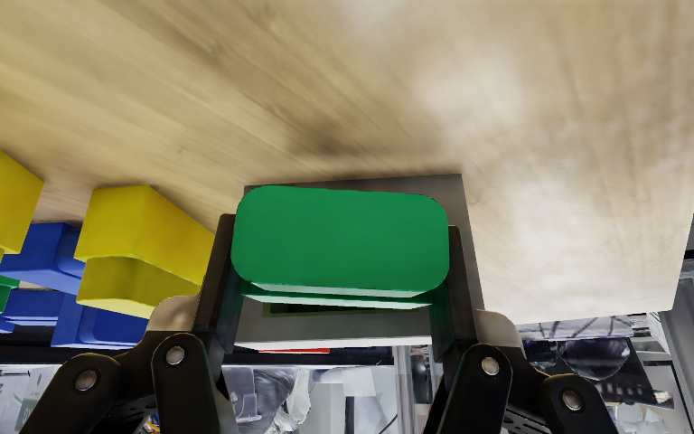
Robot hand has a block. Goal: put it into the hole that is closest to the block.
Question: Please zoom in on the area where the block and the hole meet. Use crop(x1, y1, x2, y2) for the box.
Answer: crop(220, 130, 490, 400)
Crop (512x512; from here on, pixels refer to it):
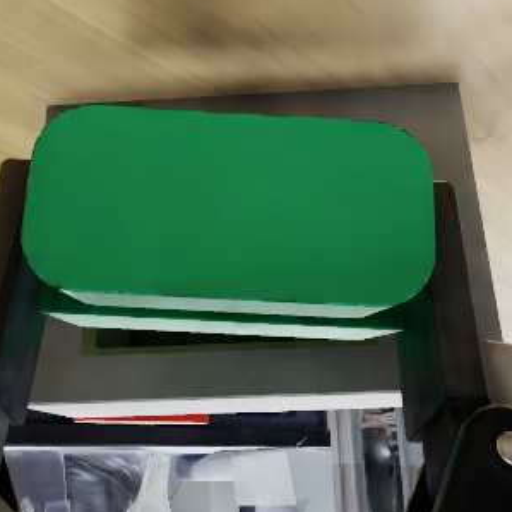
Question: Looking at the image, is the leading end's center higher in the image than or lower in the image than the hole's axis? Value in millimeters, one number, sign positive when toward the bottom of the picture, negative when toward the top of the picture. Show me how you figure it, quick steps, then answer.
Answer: Leading end at (224, 262), hole at (227, 276)
Gap along the axis ≈ 13.9 mm
Pushed straight in, it lands at (229, 277)
Its miss has a component of 0.5 px toward the bottom of the picture
Scale that way ≈ 4.02 px/mm
Offset = 0.5 / 4.02 = 0.1 mm
Final answer: 0.1
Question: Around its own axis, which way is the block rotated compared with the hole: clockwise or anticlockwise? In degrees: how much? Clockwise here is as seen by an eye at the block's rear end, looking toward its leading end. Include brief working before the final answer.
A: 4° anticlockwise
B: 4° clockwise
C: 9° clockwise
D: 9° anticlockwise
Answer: Across its leading end, its midline runs from (84, 255) to (362, 269)
Matched to the hole, that would run from (84, 265) to (362, 259)
So it's rolled about 4° clockwise
Final answer: B
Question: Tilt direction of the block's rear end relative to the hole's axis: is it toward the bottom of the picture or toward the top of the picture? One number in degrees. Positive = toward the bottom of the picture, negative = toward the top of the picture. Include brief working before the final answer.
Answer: Leading end at (224, 262)
50 mm back along its center line: (230, 214)
If it were straight, that would be at (196, 179)
The difference has a component of 34.4 px toward the bottom of the picture
At about 5.9 px/mm, that's 34.4 / 5.9 = 5.8 mm
Its rear end leans asin(5.8 / 50) = 7° that way, so its leading end points toward the top of the picture
Final answer: 7
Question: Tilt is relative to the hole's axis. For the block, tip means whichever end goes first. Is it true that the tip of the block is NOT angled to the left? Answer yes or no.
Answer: no
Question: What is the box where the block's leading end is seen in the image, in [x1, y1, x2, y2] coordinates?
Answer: [76, 187, 362, 340]
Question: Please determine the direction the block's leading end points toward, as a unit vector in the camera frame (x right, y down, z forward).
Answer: [-0.04, 0.29, 0.96]
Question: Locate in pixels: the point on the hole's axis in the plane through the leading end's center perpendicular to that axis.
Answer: (221, 261)
